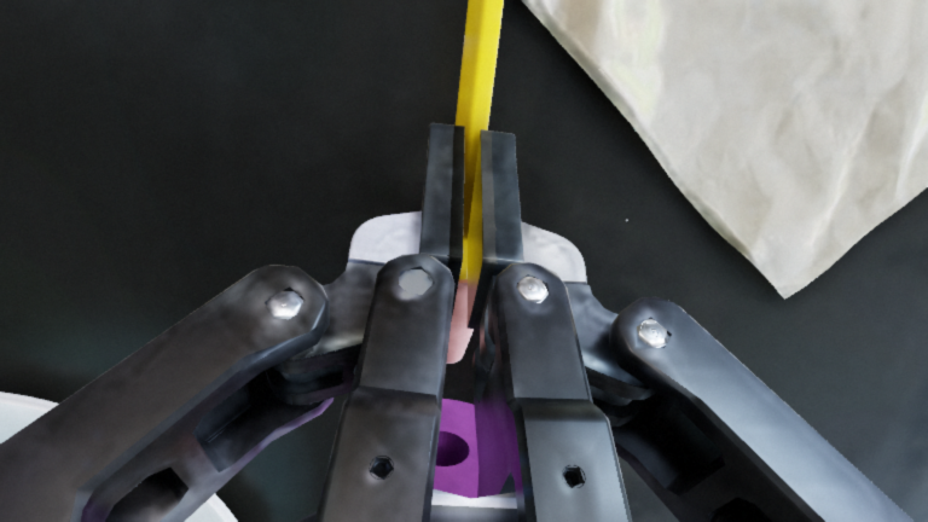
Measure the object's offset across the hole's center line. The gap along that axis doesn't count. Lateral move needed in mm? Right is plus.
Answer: 1.6 mm
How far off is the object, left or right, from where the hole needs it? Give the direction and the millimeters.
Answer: 1.6 mm left
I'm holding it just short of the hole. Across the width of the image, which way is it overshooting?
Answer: To the left.
